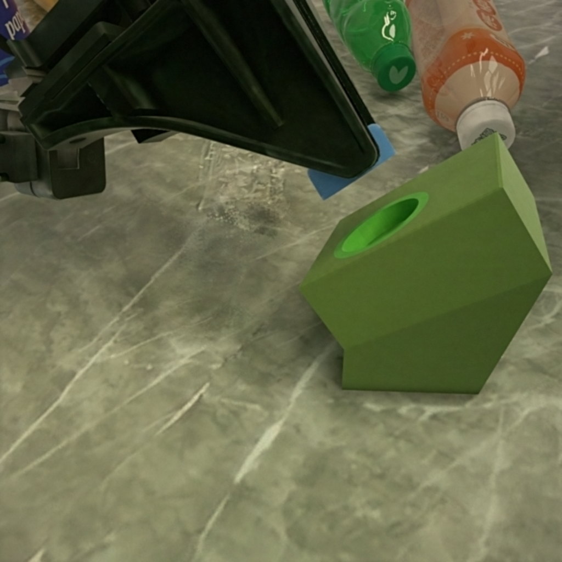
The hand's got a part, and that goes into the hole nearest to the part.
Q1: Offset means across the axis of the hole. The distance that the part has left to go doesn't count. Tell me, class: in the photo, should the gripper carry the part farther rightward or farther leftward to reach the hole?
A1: It should carry it farther leftward.
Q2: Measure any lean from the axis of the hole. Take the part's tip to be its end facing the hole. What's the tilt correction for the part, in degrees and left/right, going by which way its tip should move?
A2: 2° right
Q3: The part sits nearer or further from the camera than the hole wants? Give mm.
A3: Further, 7 mm.
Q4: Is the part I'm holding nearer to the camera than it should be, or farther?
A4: It's farther than it should be.
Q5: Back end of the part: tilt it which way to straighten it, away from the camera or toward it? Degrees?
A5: Toward the camera, 7°
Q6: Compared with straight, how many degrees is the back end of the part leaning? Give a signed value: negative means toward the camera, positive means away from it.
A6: +7°
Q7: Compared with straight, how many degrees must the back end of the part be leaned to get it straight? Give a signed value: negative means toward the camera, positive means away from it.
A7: -7°
